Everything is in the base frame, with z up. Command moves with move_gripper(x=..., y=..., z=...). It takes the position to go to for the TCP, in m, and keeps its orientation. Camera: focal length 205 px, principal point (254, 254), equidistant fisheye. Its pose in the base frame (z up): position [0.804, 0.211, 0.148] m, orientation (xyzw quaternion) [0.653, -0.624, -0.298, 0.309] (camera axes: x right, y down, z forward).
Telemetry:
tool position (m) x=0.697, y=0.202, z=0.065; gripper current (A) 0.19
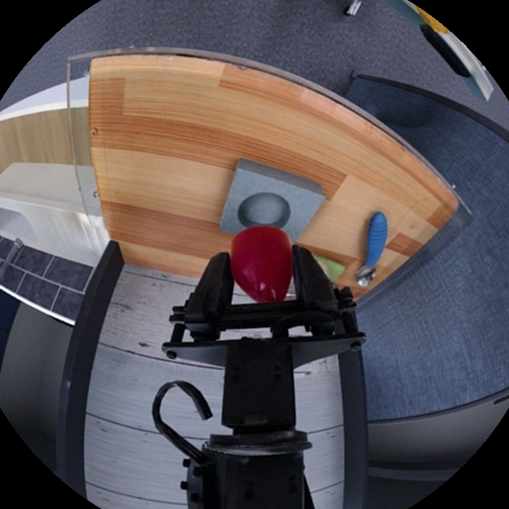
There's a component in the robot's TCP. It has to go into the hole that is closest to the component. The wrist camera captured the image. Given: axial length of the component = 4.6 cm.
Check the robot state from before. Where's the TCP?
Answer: x=0.697, y=0.202, z=0.065
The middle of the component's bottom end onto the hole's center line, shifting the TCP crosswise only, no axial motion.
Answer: move_gripper(x=0.698, y=0.199, z=0.065)
